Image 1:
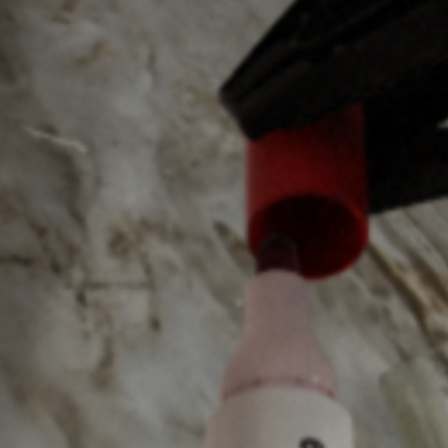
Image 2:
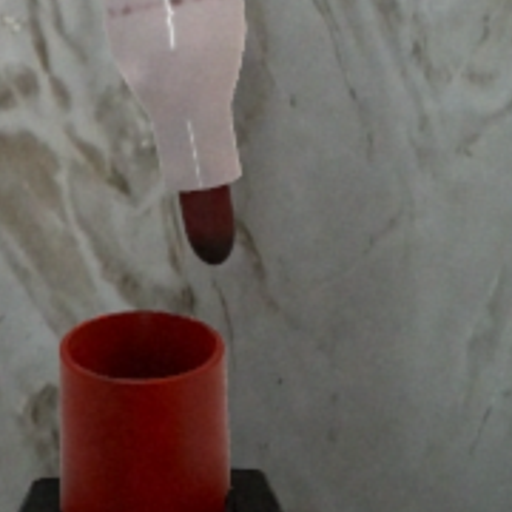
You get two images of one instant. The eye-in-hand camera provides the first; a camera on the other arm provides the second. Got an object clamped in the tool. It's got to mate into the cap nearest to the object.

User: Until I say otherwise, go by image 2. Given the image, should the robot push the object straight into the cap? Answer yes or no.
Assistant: No. Swing the object's tail end 9° right and 5° towards the camera, pivoting on its leading end. Shift the object 7 mm left. Then push it straight in.
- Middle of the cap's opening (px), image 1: (307, 237)
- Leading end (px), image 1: (276, 237)
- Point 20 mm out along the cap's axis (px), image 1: (311, 344)
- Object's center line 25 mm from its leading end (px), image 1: (278, 413)
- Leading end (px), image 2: (216, 265)
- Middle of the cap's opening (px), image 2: (141, 343)
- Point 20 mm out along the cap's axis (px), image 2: (138, 133)
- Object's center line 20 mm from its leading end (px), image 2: (180, 52)
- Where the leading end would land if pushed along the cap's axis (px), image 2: (216, 340)
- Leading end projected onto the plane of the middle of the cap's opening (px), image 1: (276, 201)
